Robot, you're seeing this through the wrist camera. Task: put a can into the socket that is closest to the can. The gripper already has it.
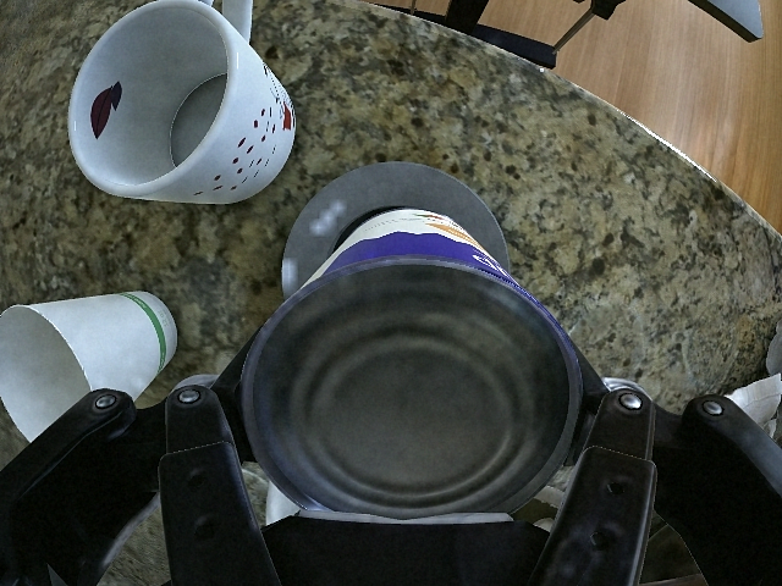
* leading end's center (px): (410,287)
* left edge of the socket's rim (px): (323,279)

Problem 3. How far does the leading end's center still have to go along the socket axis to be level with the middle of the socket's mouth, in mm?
Hard to tell when looking along the axis: about 22 to 44 mm. A look from the side would settle it.
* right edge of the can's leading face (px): (488,288)
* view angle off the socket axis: 9°
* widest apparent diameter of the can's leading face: 157 px
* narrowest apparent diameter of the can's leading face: 150 px
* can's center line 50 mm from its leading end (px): (410,326)
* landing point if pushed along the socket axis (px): (406,278)
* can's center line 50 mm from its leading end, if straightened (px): (420,312)

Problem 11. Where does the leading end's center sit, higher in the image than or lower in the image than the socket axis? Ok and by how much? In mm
higher, 0.4 mm

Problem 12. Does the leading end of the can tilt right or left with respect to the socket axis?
right

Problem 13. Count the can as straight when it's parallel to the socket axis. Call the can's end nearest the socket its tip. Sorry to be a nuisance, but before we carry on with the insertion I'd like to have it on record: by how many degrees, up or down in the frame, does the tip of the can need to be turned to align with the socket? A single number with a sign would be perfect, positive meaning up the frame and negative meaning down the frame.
-6°

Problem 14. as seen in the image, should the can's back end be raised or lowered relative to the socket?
it should be raised.
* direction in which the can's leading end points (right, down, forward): [0.04, -0.29, 0.96]
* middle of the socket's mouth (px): (397,279)
